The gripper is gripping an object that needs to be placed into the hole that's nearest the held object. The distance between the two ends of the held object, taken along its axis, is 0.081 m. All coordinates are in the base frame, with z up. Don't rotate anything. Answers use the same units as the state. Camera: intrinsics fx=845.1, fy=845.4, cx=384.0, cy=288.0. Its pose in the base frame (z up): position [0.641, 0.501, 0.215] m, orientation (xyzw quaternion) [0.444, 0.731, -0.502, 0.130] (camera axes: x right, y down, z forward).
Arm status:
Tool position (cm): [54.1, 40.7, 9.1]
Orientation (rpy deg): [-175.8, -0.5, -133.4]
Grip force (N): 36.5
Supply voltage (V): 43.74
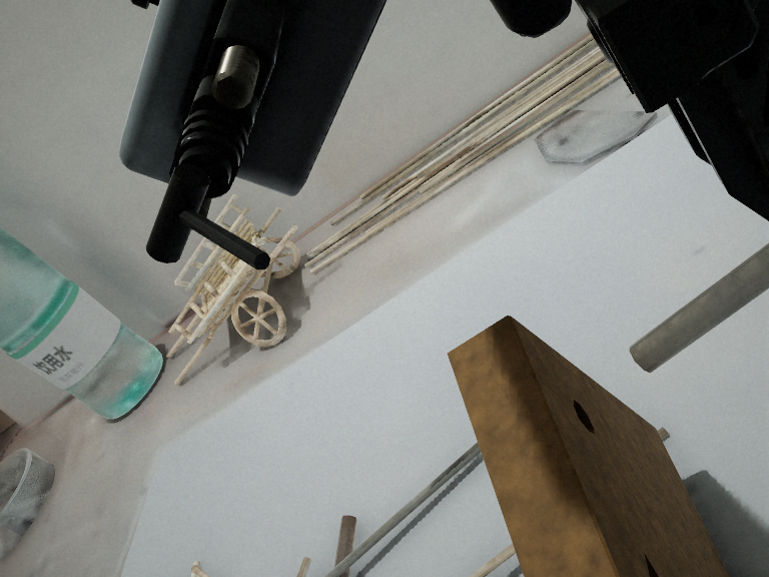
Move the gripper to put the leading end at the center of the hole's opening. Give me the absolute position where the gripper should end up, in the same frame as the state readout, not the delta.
[55.6, 39.7, 8.7]

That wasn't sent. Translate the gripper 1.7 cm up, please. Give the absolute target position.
[54.1, 40.7, 10.8]
